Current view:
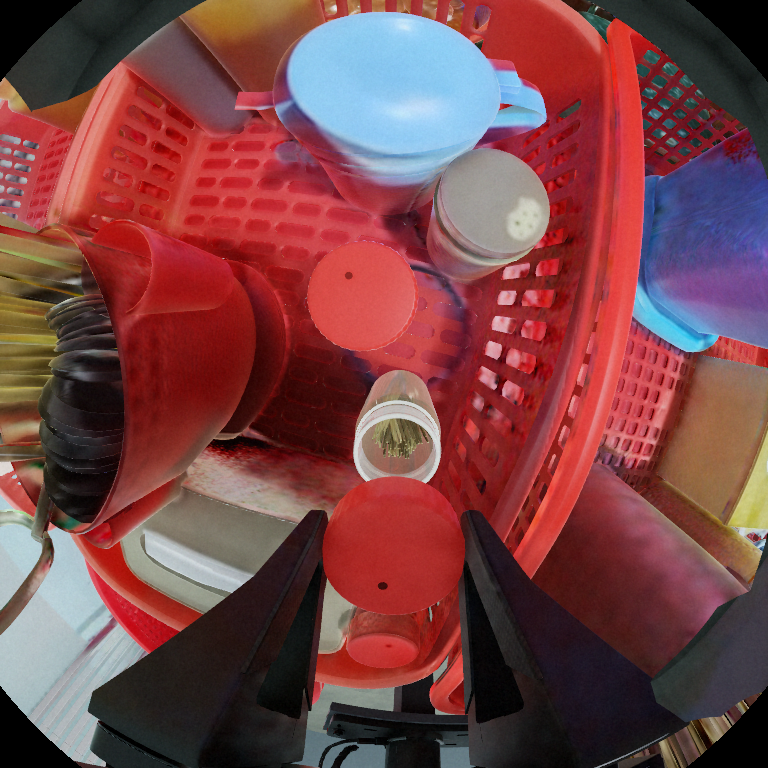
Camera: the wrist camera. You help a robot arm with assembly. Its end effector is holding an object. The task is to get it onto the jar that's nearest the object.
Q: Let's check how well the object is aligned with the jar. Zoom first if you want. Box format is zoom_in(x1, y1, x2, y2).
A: zoom_in(240, 350, 510, 620)
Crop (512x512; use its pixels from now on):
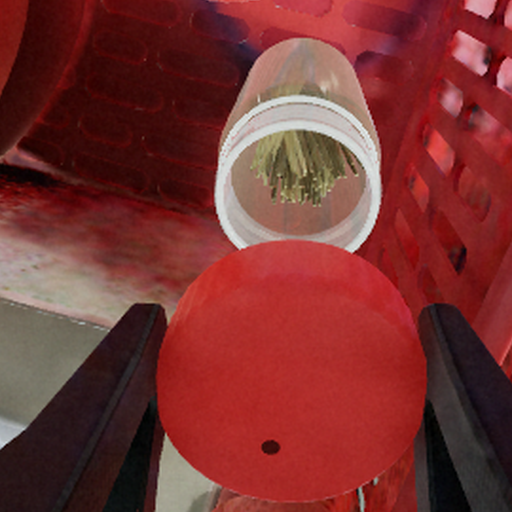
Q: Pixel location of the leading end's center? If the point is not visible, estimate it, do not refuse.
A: (291, 354)
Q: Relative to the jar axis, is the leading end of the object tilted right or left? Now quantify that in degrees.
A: 1° left
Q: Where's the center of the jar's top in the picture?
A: (297, 200)
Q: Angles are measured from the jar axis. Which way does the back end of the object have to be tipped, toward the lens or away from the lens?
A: Away from the lens
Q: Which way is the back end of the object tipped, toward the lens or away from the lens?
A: Toward the lens
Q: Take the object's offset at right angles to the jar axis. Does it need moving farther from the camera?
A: No.
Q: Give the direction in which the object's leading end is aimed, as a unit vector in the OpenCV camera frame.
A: [0.03, -0.03, 1.00]
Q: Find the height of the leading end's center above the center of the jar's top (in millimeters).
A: 32.0
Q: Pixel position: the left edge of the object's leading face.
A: (167, 346)
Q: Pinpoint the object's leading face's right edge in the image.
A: (415, 355)
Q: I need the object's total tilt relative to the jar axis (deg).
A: 9
